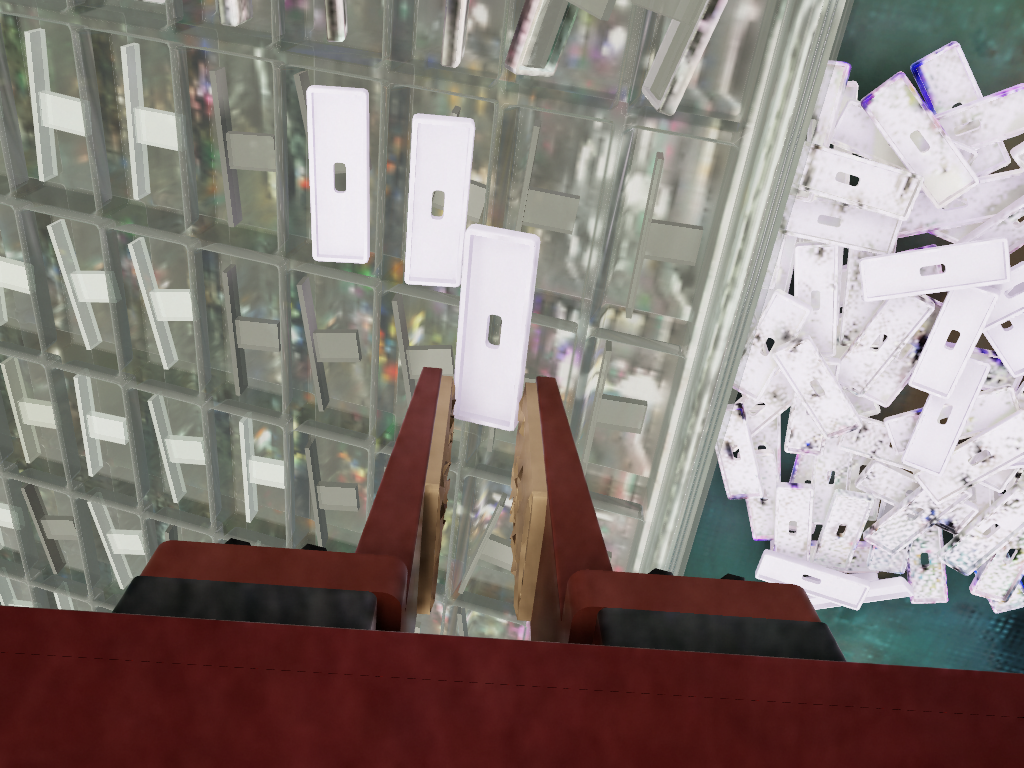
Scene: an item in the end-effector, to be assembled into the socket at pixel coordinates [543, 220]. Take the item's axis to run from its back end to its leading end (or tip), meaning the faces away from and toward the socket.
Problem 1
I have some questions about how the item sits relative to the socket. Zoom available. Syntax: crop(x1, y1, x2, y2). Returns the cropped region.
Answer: crop(330, 10, 780, 460)
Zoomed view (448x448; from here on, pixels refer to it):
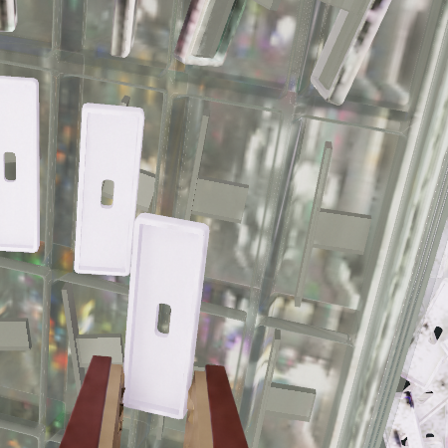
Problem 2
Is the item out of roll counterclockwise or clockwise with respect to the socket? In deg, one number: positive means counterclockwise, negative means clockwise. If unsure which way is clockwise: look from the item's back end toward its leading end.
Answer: 1
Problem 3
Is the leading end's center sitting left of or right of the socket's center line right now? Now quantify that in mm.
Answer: 1.0 mm left
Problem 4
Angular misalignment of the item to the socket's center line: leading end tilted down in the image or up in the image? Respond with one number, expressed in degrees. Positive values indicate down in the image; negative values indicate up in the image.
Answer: 2
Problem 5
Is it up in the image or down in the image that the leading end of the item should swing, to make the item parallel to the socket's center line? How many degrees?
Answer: 2 deg up
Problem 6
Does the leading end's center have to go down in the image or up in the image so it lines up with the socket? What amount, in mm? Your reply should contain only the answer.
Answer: 9.6 mm up
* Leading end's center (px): (165, 316)
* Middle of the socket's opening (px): (212, 209)
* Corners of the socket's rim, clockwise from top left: (172, 93), (283, 113), (248, 312), (151, 291)
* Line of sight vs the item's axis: 29 deg
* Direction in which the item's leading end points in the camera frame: [0.26, -0.44, 0.86]
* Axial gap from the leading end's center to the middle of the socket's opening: 30.9 mm
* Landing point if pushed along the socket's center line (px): (206, 254)
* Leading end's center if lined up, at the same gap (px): (170, 265)
